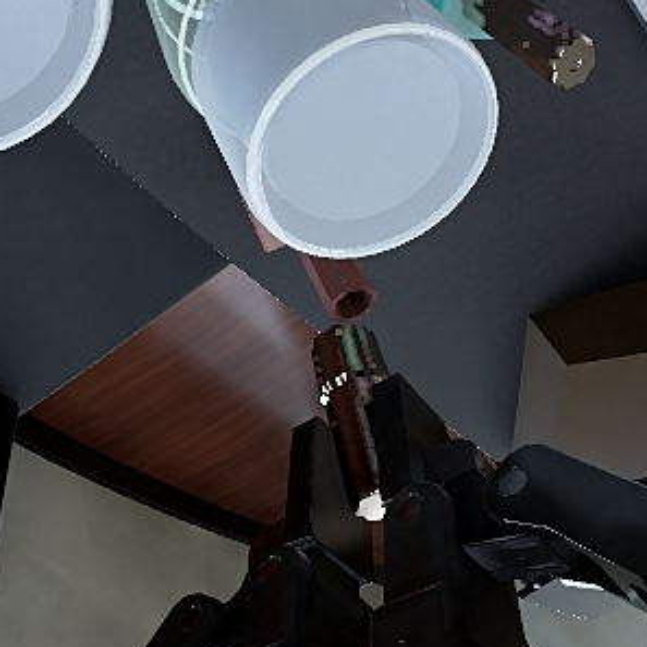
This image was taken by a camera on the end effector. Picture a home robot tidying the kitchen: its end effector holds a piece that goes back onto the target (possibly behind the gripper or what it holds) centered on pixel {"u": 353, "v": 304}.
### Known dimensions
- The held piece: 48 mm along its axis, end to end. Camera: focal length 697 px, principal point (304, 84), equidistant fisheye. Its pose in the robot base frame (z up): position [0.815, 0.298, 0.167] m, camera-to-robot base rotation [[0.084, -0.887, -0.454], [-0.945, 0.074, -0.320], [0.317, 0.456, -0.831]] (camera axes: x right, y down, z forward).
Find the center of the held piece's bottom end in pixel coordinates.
(343, 344)
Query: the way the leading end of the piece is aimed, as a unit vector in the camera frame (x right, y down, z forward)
[-0.17, -0.45, 0.88]
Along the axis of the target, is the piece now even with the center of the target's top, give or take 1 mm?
No
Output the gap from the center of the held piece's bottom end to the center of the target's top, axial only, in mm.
5.4 mm
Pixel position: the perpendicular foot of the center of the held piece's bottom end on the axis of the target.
(361, 319)
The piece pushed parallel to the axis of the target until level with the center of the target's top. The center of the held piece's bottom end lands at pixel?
(335, 329)
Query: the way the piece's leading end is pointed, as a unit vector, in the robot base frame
[-0.01, -0.15, -0.99]
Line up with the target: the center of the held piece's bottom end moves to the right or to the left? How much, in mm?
Right, 7.1 mm
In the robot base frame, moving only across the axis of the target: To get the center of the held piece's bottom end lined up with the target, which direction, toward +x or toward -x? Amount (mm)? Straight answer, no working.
+x, 8.5 mm
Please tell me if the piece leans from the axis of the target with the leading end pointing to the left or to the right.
Right
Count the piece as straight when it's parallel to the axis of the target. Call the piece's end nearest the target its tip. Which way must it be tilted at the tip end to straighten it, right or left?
left
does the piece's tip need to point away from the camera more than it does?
no
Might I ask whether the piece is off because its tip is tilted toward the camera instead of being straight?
No
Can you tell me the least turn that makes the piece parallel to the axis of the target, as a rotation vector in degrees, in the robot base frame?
[9, -1, 0]
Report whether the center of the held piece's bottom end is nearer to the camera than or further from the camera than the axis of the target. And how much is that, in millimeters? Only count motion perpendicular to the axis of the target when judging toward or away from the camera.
Further, 6.1 mm
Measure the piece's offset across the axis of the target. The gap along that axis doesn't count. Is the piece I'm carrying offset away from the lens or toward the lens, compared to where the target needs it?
It's offset away from the lens.
